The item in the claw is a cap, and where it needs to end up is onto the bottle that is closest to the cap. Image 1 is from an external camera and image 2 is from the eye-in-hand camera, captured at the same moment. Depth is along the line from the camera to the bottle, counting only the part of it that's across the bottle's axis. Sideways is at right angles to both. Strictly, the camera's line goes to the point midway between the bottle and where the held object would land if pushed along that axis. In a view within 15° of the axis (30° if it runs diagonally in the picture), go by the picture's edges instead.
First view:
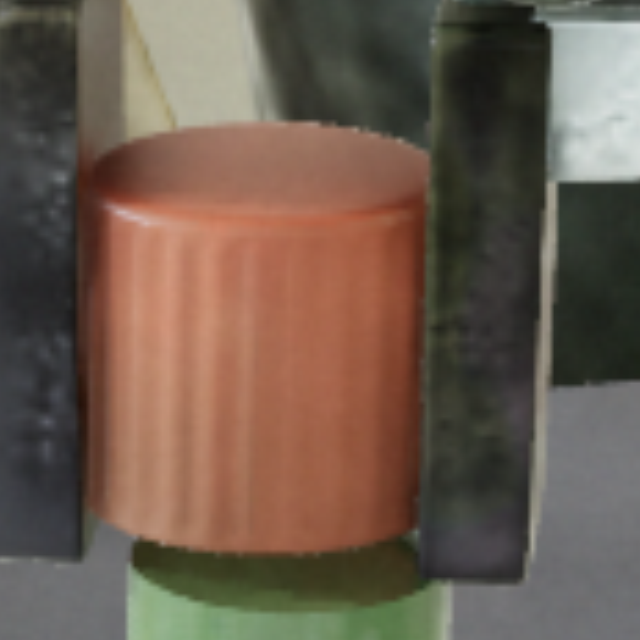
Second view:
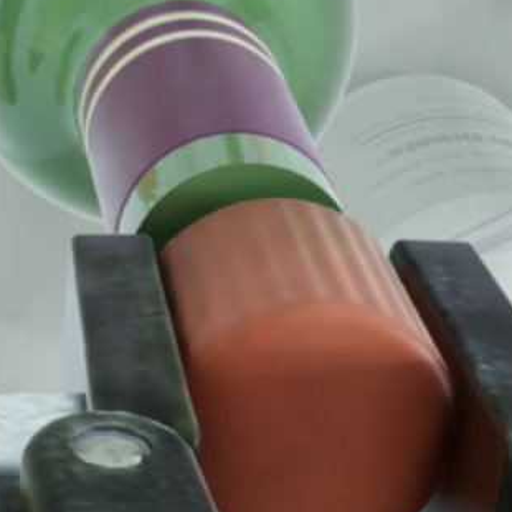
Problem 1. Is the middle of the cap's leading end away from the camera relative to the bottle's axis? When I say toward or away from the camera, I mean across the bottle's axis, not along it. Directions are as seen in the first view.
yes

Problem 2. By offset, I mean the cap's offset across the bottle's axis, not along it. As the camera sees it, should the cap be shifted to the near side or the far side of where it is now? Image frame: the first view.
the near side

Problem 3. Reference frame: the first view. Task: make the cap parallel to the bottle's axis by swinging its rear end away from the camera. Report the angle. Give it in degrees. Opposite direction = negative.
0

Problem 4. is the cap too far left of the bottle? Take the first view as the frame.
yes

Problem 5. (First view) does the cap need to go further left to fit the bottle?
no

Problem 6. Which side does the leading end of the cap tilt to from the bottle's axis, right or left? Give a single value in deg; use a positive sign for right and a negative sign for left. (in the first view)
0

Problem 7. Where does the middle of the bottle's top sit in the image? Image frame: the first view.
(290, 554)

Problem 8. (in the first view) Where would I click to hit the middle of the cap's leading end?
(263, 493)

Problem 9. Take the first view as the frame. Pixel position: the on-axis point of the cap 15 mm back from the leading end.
(267, 271)

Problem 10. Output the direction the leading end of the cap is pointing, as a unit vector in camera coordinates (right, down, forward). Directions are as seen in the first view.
[-0.02, 0.94, 0.34]

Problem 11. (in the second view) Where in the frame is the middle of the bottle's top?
(241, 272)

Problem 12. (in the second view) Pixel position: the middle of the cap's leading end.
(265, 323)

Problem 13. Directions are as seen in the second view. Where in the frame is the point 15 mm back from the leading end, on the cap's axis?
(294, 403)

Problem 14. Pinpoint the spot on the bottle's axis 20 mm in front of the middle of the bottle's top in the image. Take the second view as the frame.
(277, 374)

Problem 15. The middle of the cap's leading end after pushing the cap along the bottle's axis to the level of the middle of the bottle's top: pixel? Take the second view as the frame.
(260, 310)

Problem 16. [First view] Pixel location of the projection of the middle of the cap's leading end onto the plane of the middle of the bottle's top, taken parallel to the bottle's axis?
(263, 533)

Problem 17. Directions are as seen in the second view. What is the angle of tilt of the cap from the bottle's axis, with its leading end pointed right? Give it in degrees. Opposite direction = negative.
0
